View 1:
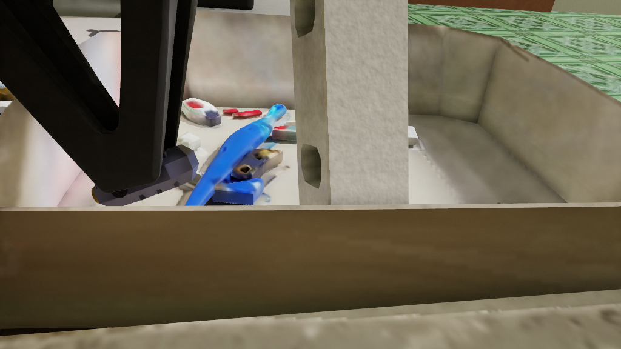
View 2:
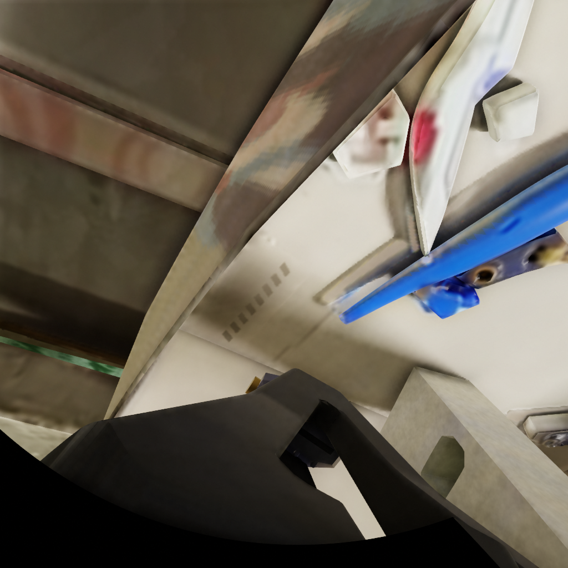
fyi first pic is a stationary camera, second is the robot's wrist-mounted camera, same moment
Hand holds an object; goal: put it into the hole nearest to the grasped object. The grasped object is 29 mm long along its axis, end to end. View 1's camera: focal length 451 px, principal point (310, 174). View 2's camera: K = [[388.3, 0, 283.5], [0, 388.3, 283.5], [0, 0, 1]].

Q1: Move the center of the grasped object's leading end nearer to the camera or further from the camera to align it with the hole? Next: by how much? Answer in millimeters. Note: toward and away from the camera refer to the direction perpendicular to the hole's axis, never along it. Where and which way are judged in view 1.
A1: 2.7 mm nearer
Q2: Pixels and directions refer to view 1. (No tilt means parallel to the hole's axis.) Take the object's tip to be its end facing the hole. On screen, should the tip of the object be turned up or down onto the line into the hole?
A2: down
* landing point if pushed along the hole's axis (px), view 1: (306, 150)
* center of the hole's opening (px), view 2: (441, 469)
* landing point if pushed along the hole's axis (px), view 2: (454, 471)
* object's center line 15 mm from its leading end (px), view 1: (142, 178)
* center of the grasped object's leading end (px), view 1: (193, 159)
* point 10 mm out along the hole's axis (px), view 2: (410, 463)
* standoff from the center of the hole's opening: 32.9 mm
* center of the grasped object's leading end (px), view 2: (345, 448)
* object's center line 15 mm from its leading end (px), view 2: (295, 415)
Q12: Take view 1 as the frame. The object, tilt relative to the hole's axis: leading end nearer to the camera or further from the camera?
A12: nearer
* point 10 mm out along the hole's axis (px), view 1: (277, 168)
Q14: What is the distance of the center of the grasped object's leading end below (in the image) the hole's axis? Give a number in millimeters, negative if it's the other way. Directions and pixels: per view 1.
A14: -4.3
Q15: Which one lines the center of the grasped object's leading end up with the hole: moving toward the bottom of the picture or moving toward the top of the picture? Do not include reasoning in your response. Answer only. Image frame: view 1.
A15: down
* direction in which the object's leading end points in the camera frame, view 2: [0.83, 0.56, -0.01]
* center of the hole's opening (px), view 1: (310, 165)
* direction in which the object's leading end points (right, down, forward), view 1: [0.94, -0.35, 0.01]
